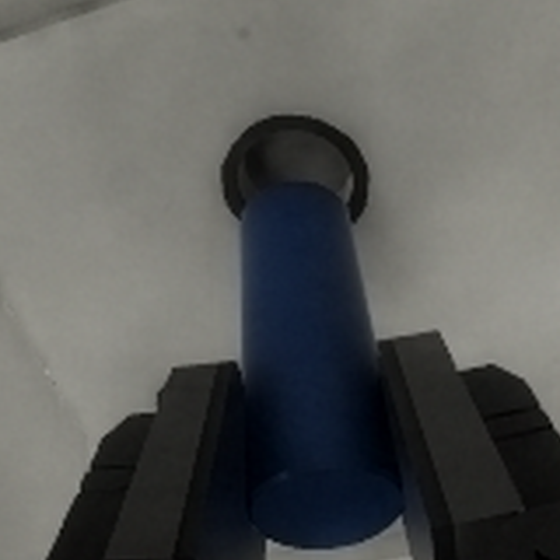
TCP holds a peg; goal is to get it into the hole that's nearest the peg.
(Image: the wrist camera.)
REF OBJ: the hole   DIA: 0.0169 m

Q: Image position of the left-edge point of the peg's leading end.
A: (238, 221)

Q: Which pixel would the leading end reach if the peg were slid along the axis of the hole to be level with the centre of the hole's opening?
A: (296, 210)

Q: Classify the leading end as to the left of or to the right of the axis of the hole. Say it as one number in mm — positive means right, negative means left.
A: 1.0

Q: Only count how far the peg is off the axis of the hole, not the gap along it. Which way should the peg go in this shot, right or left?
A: It should go left.

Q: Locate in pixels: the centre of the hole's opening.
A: (294, 183)

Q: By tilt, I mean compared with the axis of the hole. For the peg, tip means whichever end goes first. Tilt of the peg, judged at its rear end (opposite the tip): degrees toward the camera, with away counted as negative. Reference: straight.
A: -5.0°

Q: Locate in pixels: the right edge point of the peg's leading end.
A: (349, 227)

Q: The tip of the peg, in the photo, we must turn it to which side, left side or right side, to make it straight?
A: right

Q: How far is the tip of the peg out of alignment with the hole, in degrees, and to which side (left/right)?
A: 8.7 degrees, left

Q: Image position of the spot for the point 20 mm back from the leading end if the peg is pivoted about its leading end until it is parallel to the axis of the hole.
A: (283, 305)

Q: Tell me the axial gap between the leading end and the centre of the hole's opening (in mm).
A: 4.3

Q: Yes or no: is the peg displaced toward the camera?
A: No

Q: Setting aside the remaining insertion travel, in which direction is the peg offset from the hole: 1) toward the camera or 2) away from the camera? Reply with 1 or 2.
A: 2

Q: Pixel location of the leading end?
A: (294, 224)

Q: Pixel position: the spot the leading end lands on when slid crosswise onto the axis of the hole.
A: (292, 197)

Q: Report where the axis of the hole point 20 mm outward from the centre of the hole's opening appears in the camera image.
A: (282, 256)
